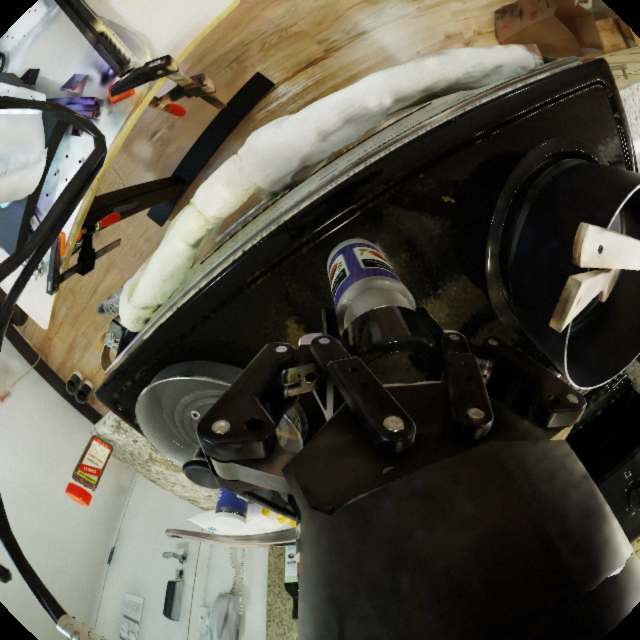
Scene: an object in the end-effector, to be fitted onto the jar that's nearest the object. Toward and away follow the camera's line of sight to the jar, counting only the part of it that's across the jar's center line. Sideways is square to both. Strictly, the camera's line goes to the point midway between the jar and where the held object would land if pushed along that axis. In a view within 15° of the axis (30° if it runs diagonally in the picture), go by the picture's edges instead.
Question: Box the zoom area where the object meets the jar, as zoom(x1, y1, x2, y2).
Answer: zoom(300, 260, 440, 400)
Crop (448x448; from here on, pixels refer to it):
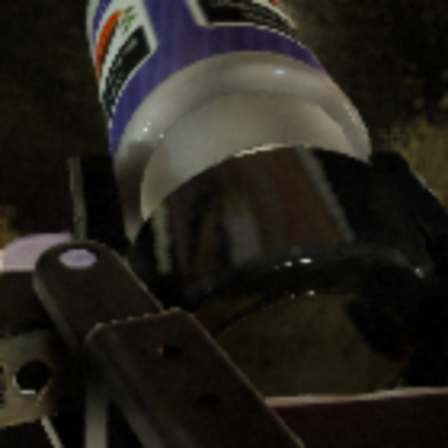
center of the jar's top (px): (272, 248)
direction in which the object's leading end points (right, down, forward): [-0.03, -0.62, 0.78]
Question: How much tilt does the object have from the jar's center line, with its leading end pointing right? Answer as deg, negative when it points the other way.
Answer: 3
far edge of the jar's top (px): (303, 332)
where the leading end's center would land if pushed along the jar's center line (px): (261, 237)
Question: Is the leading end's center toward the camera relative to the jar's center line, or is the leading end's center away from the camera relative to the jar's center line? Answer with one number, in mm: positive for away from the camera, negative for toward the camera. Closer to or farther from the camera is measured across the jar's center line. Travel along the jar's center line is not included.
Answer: -2.8
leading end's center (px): (272, 264)
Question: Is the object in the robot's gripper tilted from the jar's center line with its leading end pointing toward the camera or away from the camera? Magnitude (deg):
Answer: toward, 7 degrees
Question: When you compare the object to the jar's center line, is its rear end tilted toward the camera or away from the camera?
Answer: away
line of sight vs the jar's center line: 37 degrees
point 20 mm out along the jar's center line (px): (302, 326)
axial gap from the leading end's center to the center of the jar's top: 7.5 mm
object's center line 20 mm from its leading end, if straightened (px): (303, 349)
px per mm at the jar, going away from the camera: 4.9
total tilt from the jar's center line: 8 degrees
